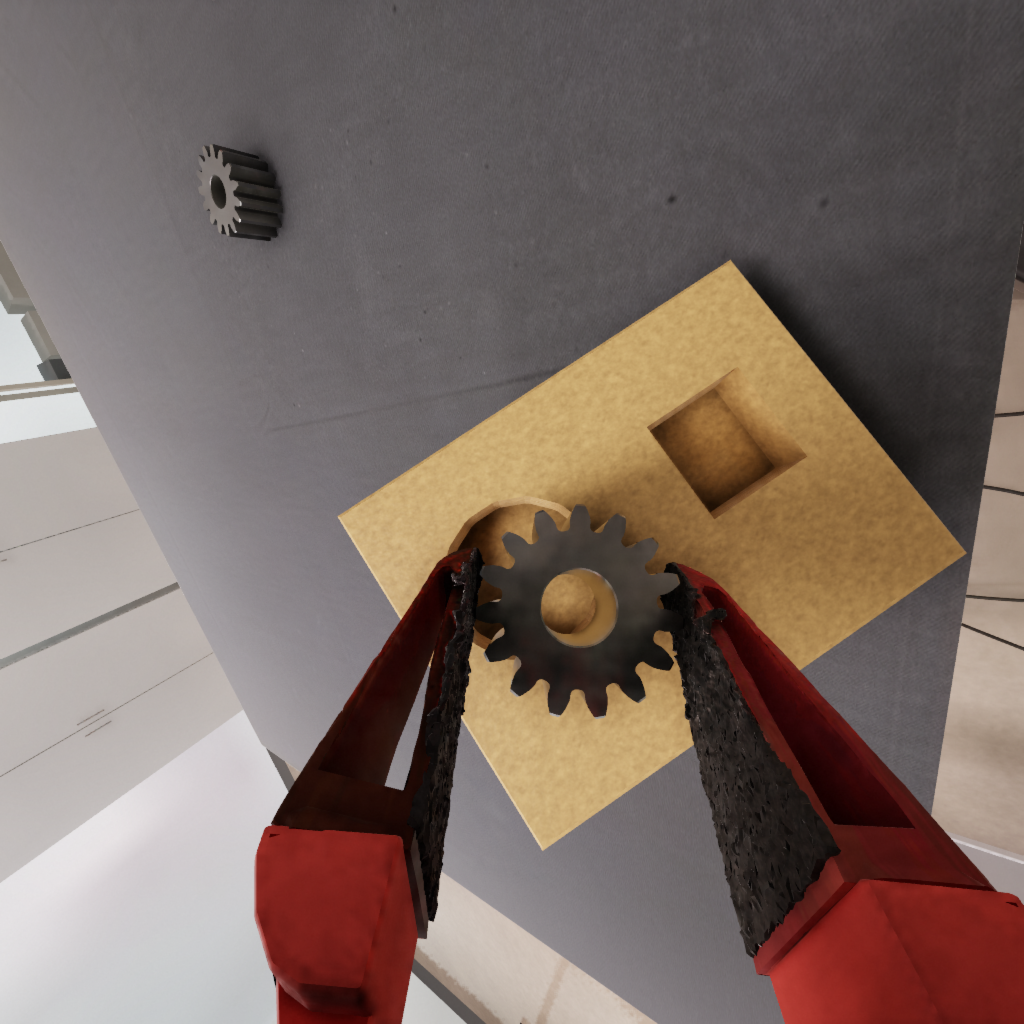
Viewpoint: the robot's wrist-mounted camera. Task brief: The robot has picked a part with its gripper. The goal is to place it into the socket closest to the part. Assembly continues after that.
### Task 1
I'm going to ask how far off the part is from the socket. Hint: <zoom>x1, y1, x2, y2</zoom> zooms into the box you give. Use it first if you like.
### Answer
<zoom>310, 370, 760, 820</zoom>
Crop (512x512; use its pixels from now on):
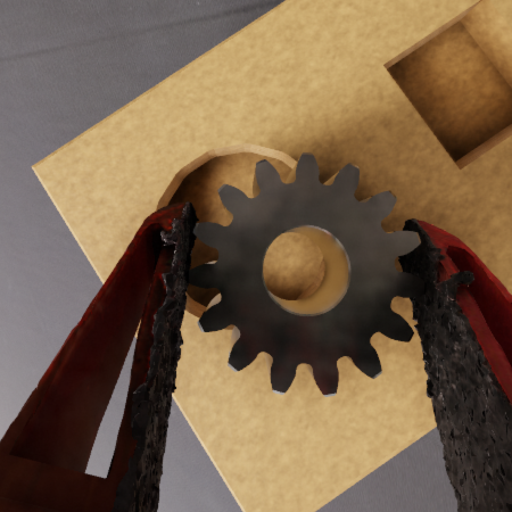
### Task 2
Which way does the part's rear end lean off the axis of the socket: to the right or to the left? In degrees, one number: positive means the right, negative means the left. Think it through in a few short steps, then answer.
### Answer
Leading end at x=291, y=265
20 mm back along its center line: x=302, y=268
If it were straight, that would be at x=301, y=276
The difference has a component of 1.0 px to the right
At about 5.35 px/mm, that's 1.0 / 5.35 = 0.2 mm
Its rear end leans asin(0.2 / 20) = 1° that way, so its leading end points to the left
=> 1
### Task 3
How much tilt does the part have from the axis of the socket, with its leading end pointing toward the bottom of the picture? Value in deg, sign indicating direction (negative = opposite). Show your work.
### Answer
Leading end at x=291, y=265
20 mm back along its center line: x=302, y=268
If it were straight, that would be at x=301, y=276
The difference has a component of 7.9 px toward the top of the picture
At about 5.44 px/mm, that's 7.9 / 5.44 = 1.5 mm
Its rear end leans asin(1.5 / 20) = 4° that way, so its leading end points toward the bottom of the picture
=> 4
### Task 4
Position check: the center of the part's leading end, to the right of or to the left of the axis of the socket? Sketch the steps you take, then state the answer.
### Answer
Leading end at x=291, y=265, socket at x=244, y=235
Gap along the axis ≈ 5.6 mm
Pushed straight in, it lands at x=289, y=263
Its miss has a component of 44.8 px to the right
Scale that way ≈ 4.15 px/mm
Offset = 44.8 / 4.15 = 10.8 mm
=> Right
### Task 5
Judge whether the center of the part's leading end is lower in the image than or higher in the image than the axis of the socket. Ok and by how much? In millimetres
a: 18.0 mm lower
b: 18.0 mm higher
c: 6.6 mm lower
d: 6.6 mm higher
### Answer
c
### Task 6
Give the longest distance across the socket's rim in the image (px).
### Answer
187 px
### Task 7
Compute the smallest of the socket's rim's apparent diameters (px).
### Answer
183 px
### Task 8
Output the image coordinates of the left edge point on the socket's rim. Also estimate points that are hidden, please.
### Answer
x=151, y=235
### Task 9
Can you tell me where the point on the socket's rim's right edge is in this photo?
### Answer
x=337, y=235
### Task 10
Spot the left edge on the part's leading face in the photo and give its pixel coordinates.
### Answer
x=198, y=265
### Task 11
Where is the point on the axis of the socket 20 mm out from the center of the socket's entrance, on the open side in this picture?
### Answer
x=243, y=239
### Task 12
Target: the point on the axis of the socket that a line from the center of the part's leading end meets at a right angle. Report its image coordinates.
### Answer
x=244, y=236
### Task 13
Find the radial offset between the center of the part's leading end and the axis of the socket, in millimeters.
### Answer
12.7 mm
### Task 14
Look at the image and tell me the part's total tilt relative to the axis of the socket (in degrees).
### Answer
4 deg
